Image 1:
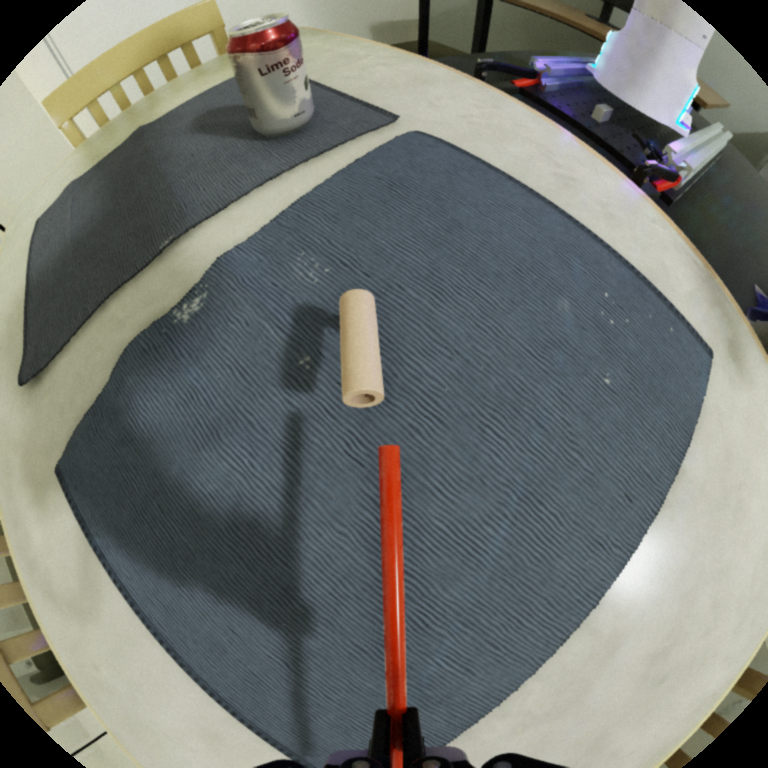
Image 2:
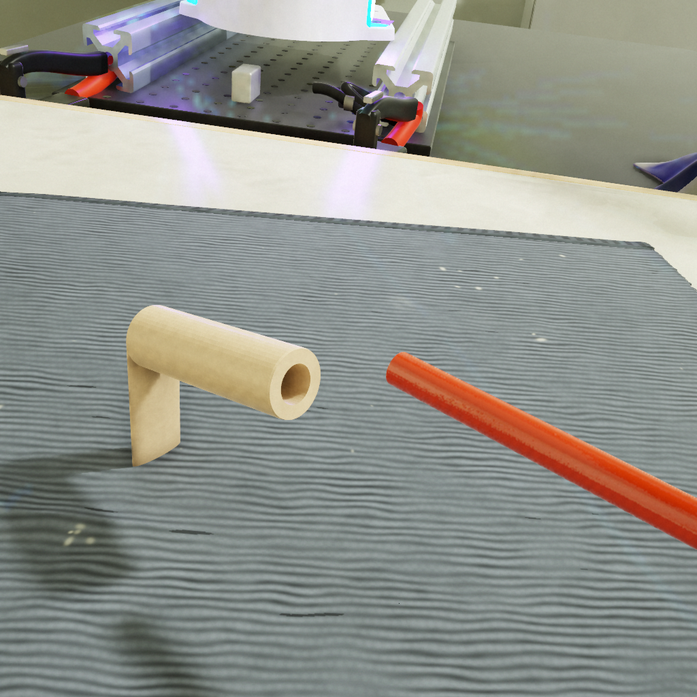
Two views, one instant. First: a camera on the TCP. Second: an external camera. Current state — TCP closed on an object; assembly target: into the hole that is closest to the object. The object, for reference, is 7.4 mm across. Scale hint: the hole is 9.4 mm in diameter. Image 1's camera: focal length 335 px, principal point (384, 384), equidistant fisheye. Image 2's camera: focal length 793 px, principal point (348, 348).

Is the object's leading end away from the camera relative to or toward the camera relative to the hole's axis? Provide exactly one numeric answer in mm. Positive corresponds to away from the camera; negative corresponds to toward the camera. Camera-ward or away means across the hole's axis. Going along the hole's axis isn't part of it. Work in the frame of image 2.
3.4
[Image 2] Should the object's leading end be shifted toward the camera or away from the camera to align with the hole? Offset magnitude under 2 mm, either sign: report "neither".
toward
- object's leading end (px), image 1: (388, 446)
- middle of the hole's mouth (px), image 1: (363, 399)
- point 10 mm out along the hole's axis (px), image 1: (365, 423)
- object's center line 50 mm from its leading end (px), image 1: (393, 588)
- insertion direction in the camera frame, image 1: [-0.09, -0.89, 0.46]
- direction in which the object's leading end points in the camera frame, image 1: [-0.03, -0.95, 0.31]
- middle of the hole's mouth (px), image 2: (295, 384)
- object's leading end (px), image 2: (397, 368)
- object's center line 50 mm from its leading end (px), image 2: (621, 484)
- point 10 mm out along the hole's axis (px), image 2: (330, 396)
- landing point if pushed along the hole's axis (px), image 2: (318, 345)
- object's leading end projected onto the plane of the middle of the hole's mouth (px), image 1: (383, 389)
